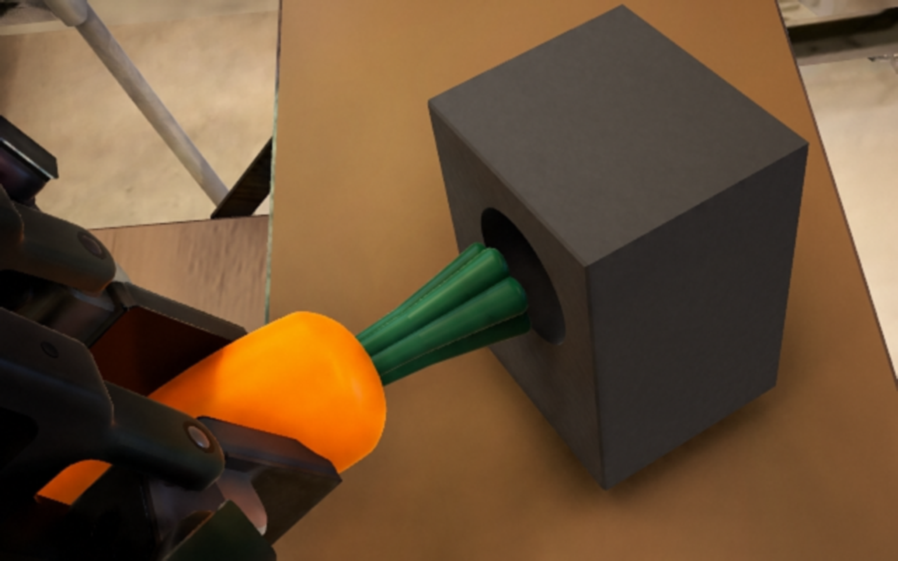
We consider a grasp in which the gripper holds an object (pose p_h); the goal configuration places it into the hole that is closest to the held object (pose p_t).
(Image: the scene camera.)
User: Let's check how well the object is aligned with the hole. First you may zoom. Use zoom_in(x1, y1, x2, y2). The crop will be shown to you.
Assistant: zoom_in(150, 91, 620, 561)
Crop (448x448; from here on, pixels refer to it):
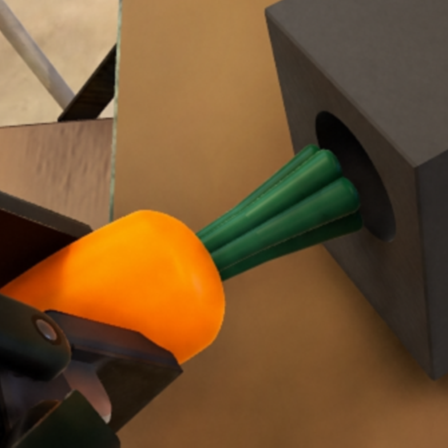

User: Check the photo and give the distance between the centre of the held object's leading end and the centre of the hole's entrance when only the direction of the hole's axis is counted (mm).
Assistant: 2

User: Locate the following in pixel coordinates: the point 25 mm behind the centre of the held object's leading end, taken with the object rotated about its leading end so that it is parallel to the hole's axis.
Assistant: (235, 241)

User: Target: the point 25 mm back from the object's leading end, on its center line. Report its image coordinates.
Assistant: (235, 242)

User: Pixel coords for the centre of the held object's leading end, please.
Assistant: (341, 183)

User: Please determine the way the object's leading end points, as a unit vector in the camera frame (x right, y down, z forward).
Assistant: [0.85, -0.47, 0.24]

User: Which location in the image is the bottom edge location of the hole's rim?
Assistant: (389, 241)

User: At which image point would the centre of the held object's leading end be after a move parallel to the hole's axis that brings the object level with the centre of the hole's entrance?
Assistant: (351, 177)

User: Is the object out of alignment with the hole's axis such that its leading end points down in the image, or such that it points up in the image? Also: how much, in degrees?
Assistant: 0.6° up

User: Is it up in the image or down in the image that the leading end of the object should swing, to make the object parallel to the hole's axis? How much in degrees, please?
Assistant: 0.6° down

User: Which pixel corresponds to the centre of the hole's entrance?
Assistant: (354, 177)

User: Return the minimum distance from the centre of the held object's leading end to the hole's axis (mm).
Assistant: 2
